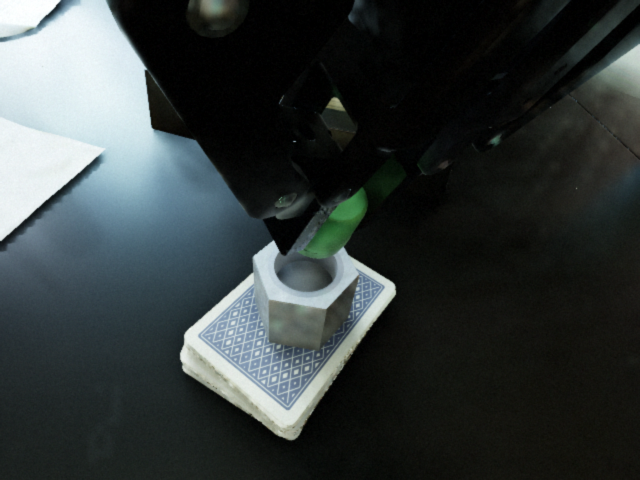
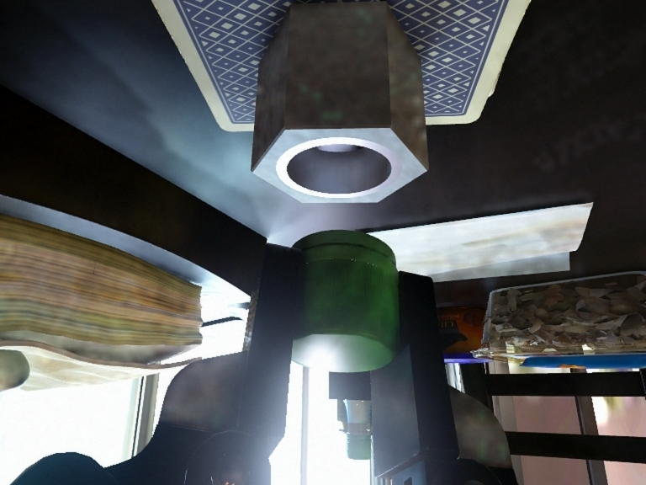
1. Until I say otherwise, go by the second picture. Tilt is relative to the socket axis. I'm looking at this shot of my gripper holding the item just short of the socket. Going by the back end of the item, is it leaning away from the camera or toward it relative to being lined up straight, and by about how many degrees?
Toward the camera, 15°
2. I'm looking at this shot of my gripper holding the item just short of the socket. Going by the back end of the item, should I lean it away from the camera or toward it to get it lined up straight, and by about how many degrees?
Away from the camera, 15°
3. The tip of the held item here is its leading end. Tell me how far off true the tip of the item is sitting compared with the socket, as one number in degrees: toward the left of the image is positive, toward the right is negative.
-2°
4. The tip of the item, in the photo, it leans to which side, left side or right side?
right
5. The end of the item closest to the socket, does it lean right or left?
It leans right.
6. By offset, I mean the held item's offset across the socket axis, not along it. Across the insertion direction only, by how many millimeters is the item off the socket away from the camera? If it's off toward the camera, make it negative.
-2.1 mm
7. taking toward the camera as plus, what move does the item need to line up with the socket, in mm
-2.1 mm
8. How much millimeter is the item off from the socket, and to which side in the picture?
0.7 mm to the right
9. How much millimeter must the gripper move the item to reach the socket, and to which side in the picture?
0.7 mm to the left
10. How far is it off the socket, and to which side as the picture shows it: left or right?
0.7 mm to the right
